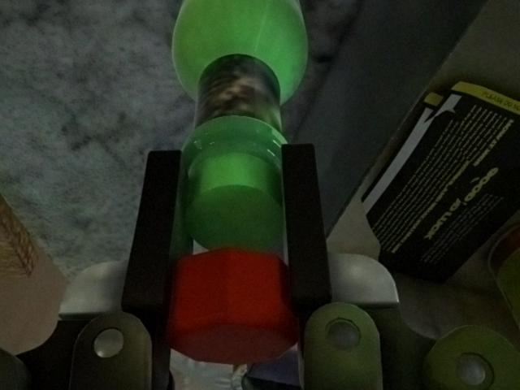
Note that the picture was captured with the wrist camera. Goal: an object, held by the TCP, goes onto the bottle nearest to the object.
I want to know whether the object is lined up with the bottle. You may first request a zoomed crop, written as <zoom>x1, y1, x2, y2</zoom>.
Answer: <zoom>90, 90, 360, 360</zoom>
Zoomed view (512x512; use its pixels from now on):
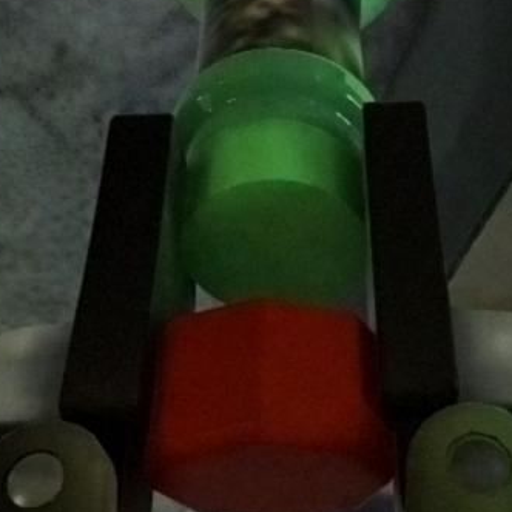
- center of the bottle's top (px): (275,252)
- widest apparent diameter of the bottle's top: 190 px
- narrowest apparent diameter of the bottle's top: 139 px
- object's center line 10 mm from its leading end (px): (270,451)
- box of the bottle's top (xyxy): [180, 178, 370, 317]
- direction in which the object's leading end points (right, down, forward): [-0.02, -0.80, 0.59]

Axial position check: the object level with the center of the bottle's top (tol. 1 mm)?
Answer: no
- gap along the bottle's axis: 15.5 mm

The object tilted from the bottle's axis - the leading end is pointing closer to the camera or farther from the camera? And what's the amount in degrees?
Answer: closer, 14 degrees

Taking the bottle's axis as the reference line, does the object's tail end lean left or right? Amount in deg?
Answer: right, 1 degree

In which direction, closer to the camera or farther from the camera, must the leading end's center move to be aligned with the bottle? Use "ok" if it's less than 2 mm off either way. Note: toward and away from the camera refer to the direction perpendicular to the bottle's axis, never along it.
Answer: ok
